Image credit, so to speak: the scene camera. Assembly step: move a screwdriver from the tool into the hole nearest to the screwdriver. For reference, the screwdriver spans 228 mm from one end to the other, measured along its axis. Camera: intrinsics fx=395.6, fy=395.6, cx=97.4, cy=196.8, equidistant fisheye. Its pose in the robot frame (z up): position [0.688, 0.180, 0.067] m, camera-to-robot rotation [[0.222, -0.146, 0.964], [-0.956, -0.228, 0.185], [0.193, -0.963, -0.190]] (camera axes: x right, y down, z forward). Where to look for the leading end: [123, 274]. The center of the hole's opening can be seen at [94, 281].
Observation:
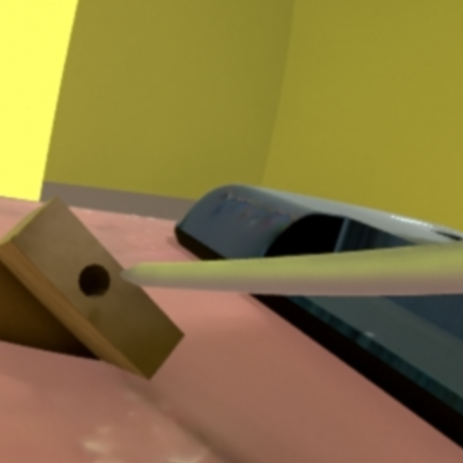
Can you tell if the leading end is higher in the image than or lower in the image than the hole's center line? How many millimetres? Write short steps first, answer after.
Leading end at [123, 274], hole at [94, 281]
Gap along the axis ≈ 8.4 mm
Pushed straight in, it lands at [105, 274]
Its miss has a component of 6.2 px toward the top of the picture
Scale that way ≈ 4.65 px/mm
Offset = 6.2 / 4.65 = 1.3 mm
=> higher, 1.3 mm

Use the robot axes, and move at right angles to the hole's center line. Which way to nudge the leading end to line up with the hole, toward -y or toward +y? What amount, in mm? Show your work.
Move toward the bottom of the picture ≈ 1.3 mm, along [-0.34, -0.26, -0.90]
Move further from the camera ≈ -2.7 mm, along [0.56, -0.82, 0.03]
y: 1.3 × -0.26 + -2.7 × -0.82 = 1.9 mm
=> +y, 1.9 mm

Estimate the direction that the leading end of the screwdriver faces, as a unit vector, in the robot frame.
[0.76, 0.51, -0.40]

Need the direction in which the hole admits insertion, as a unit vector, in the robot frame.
[0.75, 0.50, -0.43]

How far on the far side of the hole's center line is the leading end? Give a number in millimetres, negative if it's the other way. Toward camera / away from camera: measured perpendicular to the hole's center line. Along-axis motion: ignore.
+2.7

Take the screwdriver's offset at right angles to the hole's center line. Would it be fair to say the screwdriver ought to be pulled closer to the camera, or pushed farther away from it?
pulled

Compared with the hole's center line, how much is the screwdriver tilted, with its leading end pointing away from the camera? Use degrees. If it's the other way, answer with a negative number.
0

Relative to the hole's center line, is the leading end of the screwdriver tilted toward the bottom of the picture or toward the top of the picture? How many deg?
up, 2°

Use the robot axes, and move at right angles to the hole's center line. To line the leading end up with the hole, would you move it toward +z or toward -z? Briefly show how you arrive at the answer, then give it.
Move toward the bottom of the picture ≈ 1.3 mm, along [-0.34, -0.26, -0.90]
Move further from the camera ≈ -2.7 mm, along [0.56, -0.82, 0.03]
z: 1.3 × -0.9 + -2.7 × 0.03 = -1.3 mm
=> -z

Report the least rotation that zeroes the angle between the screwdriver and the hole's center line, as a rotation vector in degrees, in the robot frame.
[-1, 1, 0]
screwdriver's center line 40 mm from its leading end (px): [284, 275]
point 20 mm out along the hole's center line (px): [140, 281]
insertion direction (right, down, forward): [-0.39, 0.19, 0.90]
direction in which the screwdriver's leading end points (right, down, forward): [-0.39, 0.16, 0.91]
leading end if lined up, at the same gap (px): [111, 281]
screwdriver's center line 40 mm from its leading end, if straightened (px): [284, 265]
